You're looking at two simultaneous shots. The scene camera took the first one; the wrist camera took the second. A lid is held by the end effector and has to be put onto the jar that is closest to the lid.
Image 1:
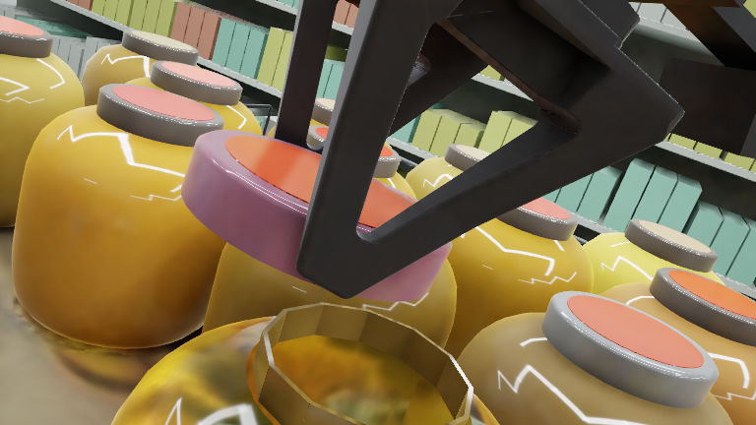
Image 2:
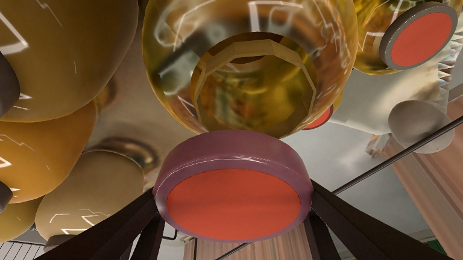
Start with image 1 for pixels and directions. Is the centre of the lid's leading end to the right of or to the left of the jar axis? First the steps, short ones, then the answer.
Leading end at (310, 231), jar at (369, 360)
Gap along the axis ≈ 29.5 mm
Pushed straight on, it lands at (282, 323)
Its miss has a component of 94.7 px to the left
Scale that way ≈ 3.51 px/mm
Offset = 94.7 / 3.51 = 27.0 mm
Answer: Left
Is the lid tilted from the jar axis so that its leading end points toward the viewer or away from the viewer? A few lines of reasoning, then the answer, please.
Leading end at (310, 231)
10 mm back along its center line: (324, 199)
If it were straight, that would be at (321, 198)
The difference has a component of 0.7 px away from the viewer
At about 1.12 px/mm, that's 0.7 / 1.12 = 0.6 mm
Its rear end leans asin(0.6 / 10) = 3° that way, so its leading end points toward the viewer
Answer: Toward
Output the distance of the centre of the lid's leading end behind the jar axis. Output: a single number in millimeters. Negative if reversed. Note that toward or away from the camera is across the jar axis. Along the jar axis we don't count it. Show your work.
Image 1: leading end at (310, 231), jar at (369, 360)
Image 2: leading end at (233, 183), jar at (254, 108)
Let g be the gap along the axis, d the offset away from image 1's camera, and s the offset to the right in image 1
s ≈ -27.0 mm
In image 1 it looks 26.5 mm out along the axis: 0.87 g + 0.49 d + 0.04 s = 26.5
In image 2 it looks -16.2 mm across the axis (right is positive): -0.88 d + 0.47 s = -16.2
Solving: g = 29.5 mm, d = 4.0 mm
Answer: 4.0
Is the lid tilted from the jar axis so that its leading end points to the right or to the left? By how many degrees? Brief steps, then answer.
Leading end at (310, 231)
10 mm back along its center line: (324, 199)
If it were straight, that would be at (321, 198)
The difference has a component of 3.5 px to the right
At about 3.7 px/mm, that's 3.5 / 3.7 = 0.9 mm
Its rear end leans asin(0.9 / 10) = 5° that way, so its leading end points to the left
Answer: 5 degrees left
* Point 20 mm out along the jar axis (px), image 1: (392, 298)
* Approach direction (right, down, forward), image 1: [-0.31, 0.91, 0.29]
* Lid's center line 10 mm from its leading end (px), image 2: (233, 201)
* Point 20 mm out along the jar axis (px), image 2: (258, 137)
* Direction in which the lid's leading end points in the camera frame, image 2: [0.01, -0.64, 0.76]
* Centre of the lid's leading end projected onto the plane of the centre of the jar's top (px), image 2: (231, 139)
